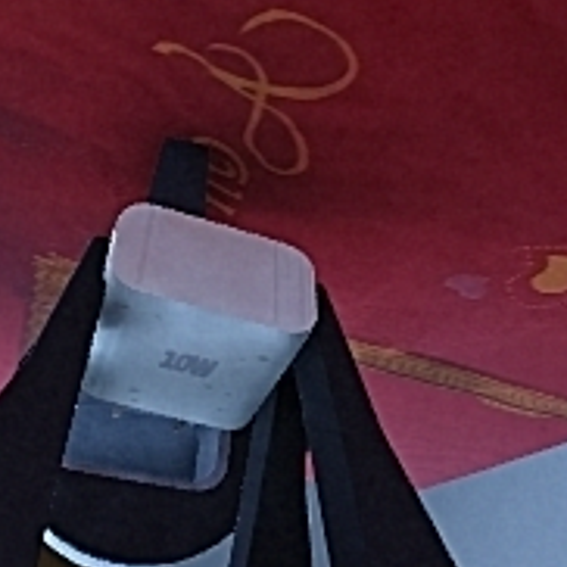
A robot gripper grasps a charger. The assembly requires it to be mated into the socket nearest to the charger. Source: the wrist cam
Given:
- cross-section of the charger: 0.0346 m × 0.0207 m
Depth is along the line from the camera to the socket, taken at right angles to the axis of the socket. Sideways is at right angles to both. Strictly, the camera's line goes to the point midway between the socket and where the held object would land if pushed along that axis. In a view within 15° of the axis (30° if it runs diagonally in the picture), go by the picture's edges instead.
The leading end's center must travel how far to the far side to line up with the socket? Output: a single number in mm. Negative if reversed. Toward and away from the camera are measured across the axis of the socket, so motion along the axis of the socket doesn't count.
0.2
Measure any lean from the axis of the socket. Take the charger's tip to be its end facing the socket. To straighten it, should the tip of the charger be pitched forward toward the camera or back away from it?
The tip should be pitched back away from the camera.
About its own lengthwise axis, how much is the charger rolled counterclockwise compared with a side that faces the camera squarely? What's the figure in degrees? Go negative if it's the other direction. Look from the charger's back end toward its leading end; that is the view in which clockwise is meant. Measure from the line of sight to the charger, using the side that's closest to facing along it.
14
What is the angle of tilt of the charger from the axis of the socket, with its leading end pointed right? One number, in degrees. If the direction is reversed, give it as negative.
-1
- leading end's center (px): (147, 414)
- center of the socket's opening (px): (141, 425)
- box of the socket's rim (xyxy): [58, 371, 221, 481]
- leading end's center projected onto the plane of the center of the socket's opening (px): (141, 426)
